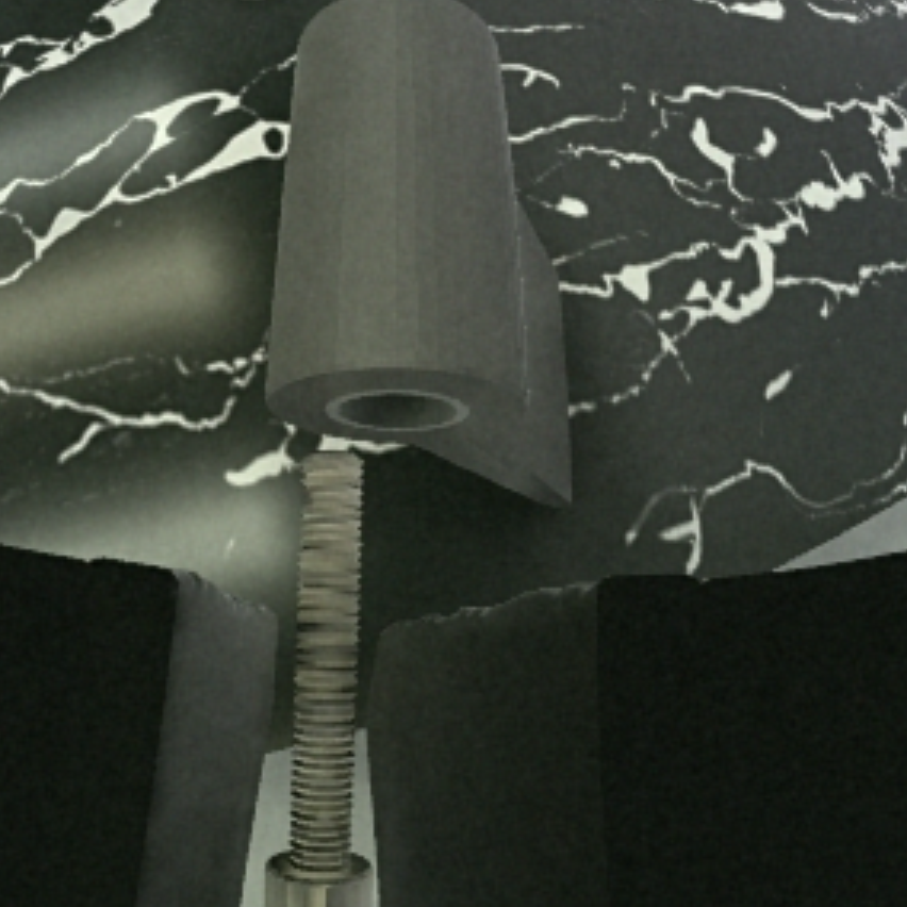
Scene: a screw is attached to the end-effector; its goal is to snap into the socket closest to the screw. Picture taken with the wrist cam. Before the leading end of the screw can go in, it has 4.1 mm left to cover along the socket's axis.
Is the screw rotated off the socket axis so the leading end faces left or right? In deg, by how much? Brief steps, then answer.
Leading end at (332, 455)
30 mm back along its center line: (322, 765)
If it were straight, that would be at (317, 762)
The difference has a component of 5.6 px right
At about 10.68 px/mm, that's 5.6 / 10.68 = 0.5 mm
Its rear end leans asin(0.5 / 30) = 1° that way, so its leading end points left
Answer: left, 1°
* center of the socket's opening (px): (396, 412)
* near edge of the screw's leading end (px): (331, 447)
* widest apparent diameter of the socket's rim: 122 px
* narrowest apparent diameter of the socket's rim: 34 px
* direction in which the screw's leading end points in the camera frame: [0.03, -0.95, 0.31]
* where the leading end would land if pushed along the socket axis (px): (334, 415)
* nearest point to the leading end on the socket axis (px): (396, 453)
